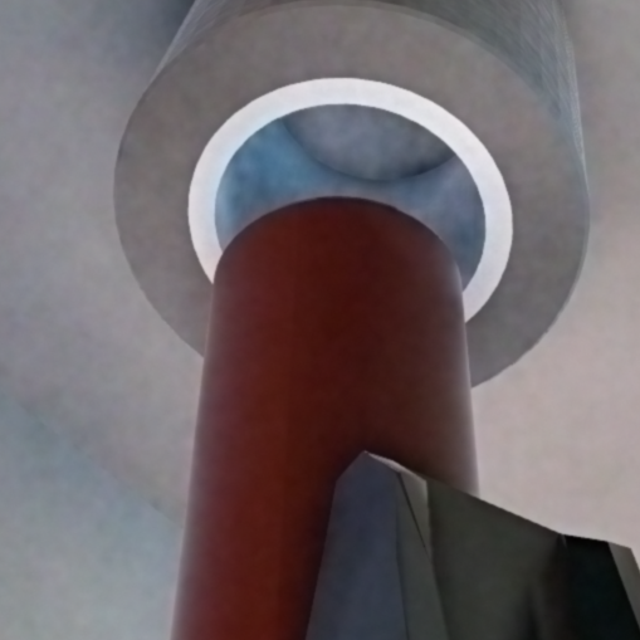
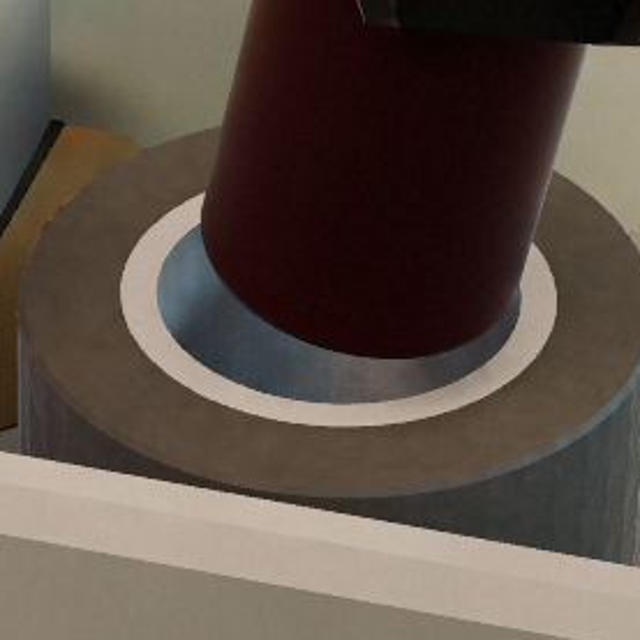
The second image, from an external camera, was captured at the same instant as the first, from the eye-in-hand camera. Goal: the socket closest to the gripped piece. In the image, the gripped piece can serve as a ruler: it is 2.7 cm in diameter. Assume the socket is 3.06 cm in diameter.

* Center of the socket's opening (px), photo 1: (349, 227)
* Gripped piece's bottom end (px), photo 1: (338, 289)
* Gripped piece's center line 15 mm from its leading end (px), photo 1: (336, 390)
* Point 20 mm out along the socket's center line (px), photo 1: (328, 330)
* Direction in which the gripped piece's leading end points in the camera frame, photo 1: [-0.04, -0.65, 0.76]
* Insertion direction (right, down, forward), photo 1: [0.05, -0.52, 0.85]
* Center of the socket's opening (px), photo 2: (338, 293)
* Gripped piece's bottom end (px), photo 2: (358, 251)
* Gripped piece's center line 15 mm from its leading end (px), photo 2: (395, 115)
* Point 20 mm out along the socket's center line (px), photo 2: (345, 97)
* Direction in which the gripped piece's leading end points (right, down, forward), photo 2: [-0.20, 0.76, 0.61]
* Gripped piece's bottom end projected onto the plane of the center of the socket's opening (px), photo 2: (356, 319)
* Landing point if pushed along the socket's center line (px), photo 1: (345, 255)
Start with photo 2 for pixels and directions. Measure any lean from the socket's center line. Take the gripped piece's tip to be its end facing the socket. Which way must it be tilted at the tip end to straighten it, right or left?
right
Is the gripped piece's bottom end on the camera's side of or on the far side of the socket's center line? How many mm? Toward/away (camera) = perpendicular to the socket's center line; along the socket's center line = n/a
3.5 mm to the camera's side
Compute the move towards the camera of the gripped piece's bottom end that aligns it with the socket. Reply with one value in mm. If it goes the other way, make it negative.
-3.5
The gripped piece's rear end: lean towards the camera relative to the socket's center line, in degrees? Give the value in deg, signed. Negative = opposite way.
5
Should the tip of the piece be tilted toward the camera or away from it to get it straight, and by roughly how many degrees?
Toward the camera, 5°
